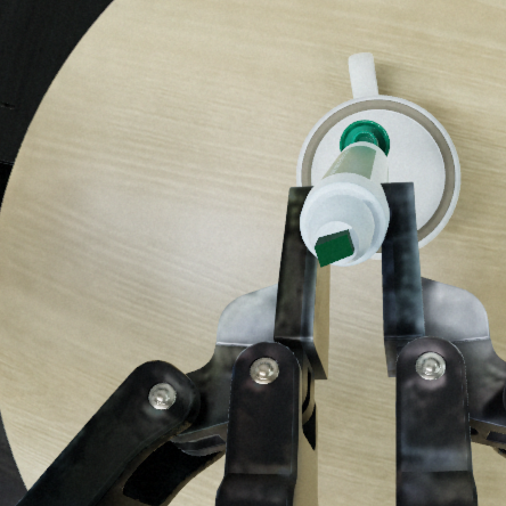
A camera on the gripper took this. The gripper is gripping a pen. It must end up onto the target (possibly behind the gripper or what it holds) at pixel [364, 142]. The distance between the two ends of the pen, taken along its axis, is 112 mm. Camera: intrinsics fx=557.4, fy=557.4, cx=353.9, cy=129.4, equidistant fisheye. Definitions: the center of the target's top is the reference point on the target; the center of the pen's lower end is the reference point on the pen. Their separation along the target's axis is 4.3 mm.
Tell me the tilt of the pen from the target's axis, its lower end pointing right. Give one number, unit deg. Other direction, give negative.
0
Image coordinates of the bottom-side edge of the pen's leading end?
(362, 193)
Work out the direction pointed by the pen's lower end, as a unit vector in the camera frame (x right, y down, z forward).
[0.05, -0.05, 1.00]
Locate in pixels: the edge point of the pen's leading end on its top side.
(362, 141)
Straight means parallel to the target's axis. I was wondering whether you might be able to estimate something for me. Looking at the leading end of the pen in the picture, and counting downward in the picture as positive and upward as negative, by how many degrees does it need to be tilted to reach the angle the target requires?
+12°
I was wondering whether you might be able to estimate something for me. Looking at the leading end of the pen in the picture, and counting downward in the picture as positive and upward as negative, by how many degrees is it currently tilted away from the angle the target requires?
-12°
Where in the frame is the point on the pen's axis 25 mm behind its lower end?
(359, 177)
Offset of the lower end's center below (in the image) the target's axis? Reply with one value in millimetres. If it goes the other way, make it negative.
9.3
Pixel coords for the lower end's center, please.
(362, 167)
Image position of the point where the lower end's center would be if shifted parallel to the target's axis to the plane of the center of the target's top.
(363, 168)
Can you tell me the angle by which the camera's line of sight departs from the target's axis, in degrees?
8
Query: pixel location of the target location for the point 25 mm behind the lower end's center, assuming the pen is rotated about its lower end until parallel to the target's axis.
(358, 160)
